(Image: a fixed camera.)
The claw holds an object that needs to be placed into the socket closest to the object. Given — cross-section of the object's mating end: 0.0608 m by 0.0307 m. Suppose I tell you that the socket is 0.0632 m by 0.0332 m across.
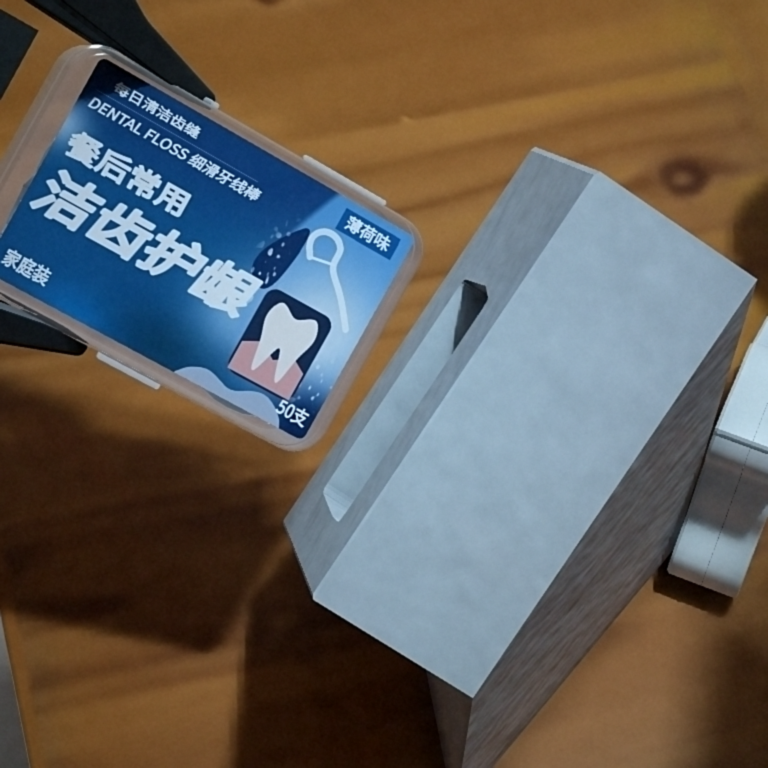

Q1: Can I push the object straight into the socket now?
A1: No. Tilt the object's tail end 4° toward the top of the picture and 6° away from the viewer, pivoting on its leading end. Twist it 4° clockwise, as seen from its tail end. Shift the object 5 mm toward the bottom of the picture. Then guide it straight in.
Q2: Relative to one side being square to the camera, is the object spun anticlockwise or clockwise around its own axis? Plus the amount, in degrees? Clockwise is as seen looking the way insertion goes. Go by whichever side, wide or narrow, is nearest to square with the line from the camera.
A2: 1° clockwise
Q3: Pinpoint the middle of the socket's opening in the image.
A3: (404, 395)
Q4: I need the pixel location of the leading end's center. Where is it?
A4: (360, 340)
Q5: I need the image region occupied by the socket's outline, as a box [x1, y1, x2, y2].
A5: [321, 273, 493, 525]
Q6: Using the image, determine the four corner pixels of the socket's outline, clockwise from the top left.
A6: (467, 273), (493, 292), (337, 525), (321, 492)
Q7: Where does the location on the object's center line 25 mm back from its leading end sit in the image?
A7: (268, 290)
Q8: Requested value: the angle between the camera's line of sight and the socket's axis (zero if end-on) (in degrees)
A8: 77
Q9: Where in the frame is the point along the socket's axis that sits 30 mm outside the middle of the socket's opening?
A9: (296, 326)
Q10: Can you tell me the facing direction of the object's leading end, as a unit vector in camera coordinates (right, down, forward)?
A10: [0.84, 0.45, 0.30]
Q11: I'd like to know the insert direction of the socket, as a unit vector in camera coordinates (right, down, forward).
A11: [0.82, 0.53, 0.21]
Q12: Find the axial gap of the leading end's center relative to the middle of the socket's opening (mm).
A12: 15
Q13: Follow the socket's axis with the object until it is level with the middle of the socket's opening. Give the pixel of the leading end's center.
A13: (415, 376)
